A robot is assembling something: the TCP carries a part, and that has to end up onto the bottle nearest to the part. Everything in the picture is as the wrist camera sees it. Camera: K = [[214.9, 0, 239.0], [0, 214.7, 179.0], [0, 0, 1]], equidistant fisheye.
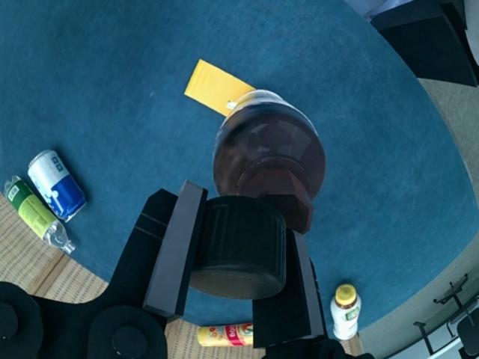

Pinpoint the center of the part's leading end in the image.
[238, 227]
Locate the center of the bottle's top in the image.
[278, 220]
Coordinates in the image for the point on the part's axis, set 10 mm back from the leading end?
[234, 255]
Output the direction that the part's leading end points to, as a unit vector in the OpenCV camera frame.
[0.10, -0.70, 0.71]
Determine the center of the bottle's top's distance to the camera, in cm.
7.3 cm
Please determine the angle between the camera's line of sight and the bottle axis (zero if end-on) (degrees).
38
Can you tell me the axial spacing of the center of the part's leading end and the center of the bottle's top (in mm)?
5.0
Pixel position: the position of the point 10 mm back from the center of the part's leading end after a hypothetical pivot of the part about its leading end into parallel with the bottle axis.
[235, 249]
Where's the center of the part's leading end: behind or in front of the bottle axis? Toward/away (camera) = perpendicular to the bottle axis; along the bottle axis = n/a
in front
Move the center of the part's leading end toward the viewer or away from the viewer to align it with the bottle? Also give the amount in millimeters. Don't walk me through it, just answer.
1.7 mm away
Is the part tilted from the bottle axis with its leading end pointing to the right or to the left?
right
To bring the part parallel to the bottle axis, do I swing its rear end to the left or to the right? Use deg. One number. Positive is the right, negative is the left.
4
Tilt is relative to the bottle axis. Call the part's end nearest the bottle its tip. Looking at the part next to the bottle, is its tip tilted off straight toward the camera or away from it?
Its tip is tilted off toward the camera.
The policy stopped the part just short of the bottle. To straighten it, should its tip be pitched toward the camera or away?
Its tip should be pitched away from the camera.
